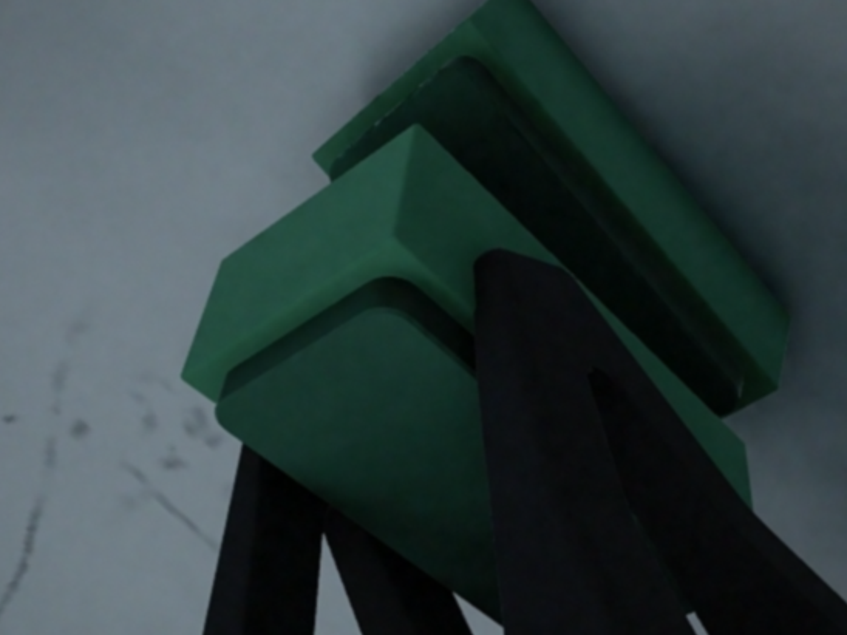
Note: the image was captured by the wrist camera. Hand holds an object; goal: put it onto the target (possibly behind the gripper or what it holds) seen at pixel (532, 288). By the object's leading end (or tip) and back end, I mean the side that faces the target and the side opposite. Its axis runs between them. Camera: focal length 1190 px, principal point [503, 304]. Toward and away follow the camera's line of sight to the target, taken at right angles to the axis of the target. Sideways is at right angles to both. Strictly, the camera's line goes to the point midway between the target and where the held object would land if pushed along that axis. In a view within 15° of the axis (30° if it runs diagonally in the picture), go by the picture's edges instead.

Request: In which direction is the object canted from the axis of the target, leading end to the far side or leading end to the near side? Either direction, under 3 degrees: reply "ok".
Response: Near side
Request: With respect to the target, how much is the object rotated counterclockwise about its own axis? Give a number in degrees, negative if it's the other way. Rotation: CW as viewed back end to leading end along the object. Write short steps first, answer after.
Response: Across its leading end, its midline runs from [405, 409] to [600, 300]
Matched to the target, that would run from [412, 414] to [593, 294]
So it's rolled about 5° clockwise
So: -5
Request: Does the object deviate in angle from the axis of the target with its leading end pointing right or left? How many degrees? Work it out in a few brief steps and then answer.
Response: Leading end at [497, 357]
20 mm back along its center line: [487, 484]
If it were straight, that would be at [444, 452]
The difference has a component of 53.3 px right
At about 9.03 px/mm, that's 53.3 / 9.03 = 5.9 mm
Its back end leans asin(5.9 / 20) = 17° that way, so its leading end points left
So: 17 degrees left
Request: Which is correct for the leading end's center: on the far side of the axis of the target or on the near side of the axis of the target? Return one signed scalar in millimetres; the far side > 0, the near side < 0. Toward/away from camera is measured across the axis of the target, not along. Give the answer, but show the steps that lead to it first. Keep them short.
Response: Leading end at [497, 357], target at [532, 288]
Gap along the axis ≈ 13.3 mm
Pushed straight on, it lands at [527, 305]
Its miss has a component of 17.0 px to the far side
Scale that way ≈ 6.29 px/mm
Offset = 17.0 / 6.29 = 2.7 mm
So: 2.7
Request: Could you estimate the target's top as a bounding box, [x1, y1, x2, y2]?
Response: [315, 53, 752, 487]
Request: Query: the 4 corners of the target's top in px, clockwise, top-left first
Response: [315, 174], [455, 53], [752, 404], [597, 487]
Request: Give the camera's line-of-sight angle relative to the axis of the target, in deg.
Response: 33
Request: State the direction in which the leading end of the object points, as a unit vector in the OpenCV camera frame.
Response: [0.06, -0.67, 0.74]
